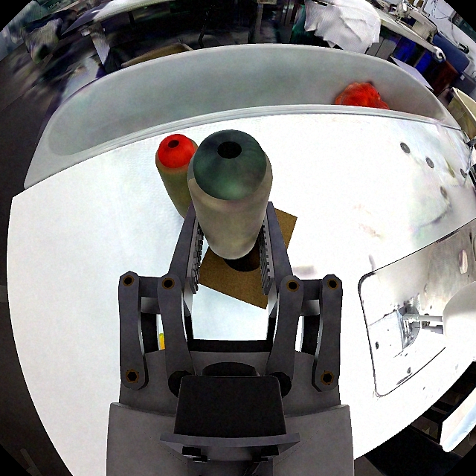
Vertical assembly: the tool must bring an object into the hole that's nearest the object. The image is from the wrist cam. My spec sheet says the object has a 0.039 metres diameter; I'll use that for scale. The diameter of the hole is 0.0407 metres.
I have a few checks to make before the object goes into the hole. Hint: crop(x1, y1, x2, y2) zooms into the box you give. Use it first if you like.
crop(140, 120, 350, 330)
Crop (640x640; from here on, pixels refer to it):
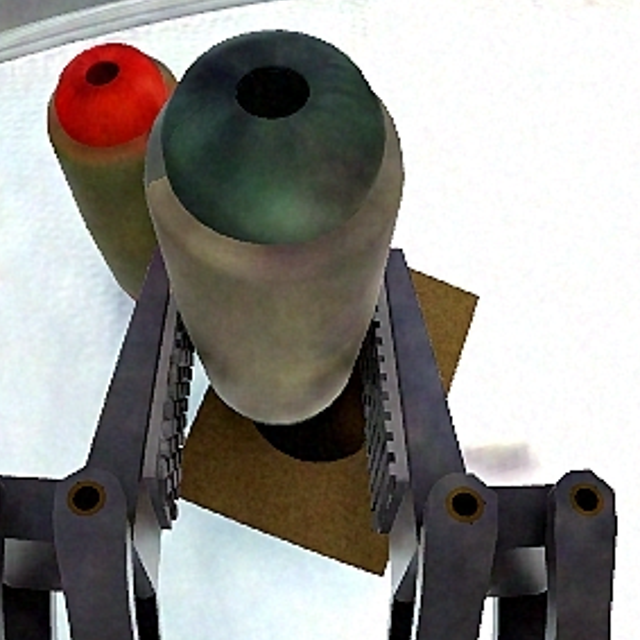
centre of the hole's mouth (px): (319, 388)
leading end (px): (278, 356)
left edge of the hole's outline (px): (245, 387)
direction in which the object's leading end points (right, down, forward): [-0.02, 0.24, 0.97]
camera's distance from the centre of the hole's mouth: 18.2 cm

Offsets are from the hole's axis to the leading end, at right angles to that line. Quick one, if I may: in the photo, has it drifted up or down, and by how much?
Up, 7.4 mm

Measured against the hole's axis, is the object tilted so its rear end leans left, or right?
left

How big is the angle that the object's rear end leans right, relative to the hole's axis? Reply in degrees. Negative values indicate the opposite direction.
-2
